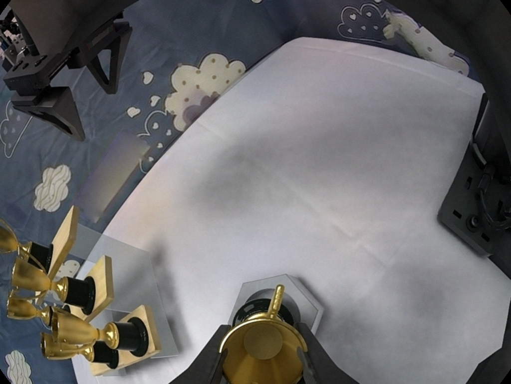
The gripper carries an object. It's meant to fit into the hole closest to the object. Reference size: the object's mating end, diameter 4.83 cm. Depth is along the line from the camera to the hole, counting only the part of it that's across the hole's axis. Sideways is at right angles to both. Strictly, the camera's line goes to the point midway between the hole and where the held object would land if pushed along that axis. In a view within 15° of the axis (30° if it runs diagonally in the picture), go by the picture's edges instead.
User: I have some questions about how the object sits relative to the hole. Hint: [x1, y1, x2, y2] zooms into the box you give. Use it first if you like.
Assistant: [110, 104, 390, 384]
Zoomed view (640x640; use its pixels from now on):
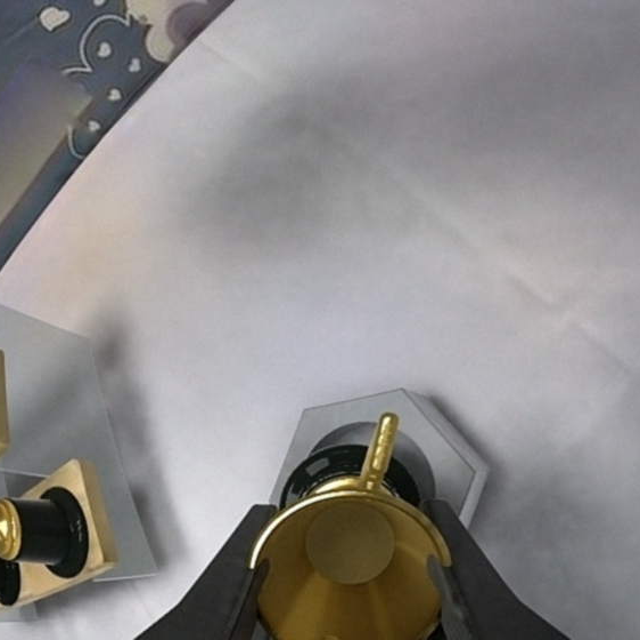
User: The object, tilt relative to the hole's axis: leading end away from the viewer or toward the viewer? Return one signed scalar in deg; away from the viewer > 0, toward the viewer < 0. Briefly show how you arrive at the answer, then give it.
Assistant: Leading end at (350,511)
50 mm back along its center line: (350,536)
If it were straight, that would be at (266,527)
The difference has a component of 71.2 px toward the viewer
At about 3.54 px/mm, that's 71.2 / 3.54 = 20.1 mm
Its back end leans asin(20.1 / 50) = 24° that way, so its leading end points away from the viewer
=> 24
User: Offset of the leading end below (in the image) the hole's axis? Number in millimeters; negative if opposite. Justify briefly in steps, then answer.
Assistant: Leading end at (350,511), hole at (363,492)
Gap along the axis ≈ 11.5 mm
Pushed straight in, it lands at (363,508)
Its miss has a component of 16.1 px toward the bottom of the picture
Scale that way ≈ 2.65 px/mm
Offset = 16.1 / 2.65 = 6.1 mm
=> 6.1
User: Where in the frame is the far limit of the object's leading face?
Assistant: (280,525)
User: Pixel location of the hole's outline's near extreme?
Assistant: (433,475)
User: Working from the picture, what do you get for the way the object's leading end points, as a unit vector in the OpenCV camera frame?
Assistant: [0.04, 0.49, 0.87]
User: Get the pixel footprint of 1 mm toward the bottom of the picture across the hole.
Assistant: 2.6
